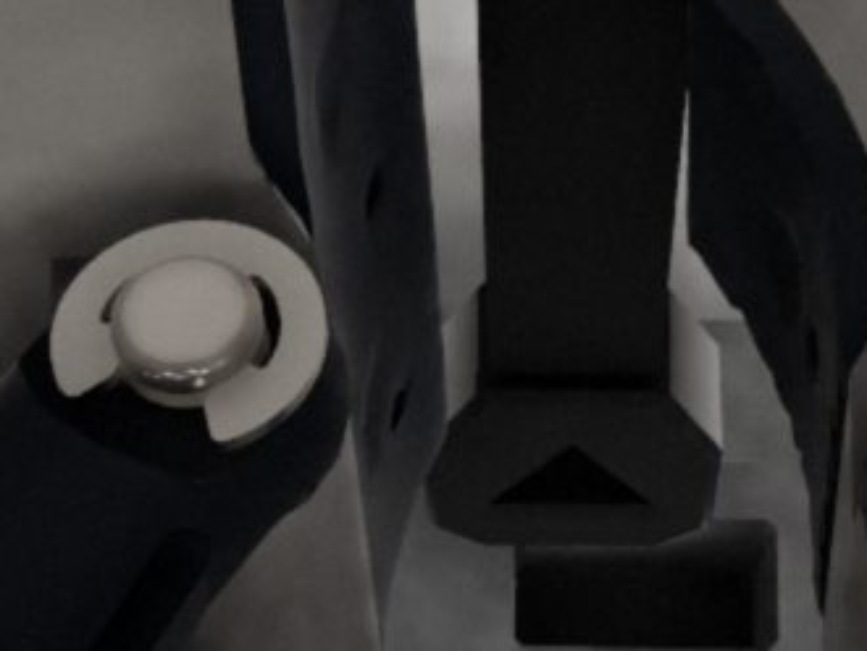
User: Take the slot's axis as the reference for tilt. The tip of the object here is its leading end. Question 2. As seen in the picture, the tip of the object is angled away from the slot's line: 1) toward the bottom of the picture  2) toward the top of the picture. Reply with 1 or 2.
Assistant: 1
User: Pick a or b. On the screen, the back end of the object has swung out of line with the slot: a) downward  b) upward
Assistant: b
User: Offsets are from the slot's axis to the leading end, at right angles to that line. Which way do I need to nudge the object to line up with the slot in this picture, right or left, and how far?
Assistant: Right, 7.2 mm
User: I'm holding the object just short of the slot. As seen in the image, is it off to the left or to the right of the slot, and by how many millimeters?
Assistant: To the left, 7.2 mm
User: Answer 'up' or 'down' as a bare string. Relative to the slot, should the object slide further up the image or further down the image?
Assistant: down
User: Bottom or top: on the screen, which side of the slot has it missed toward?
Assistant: top
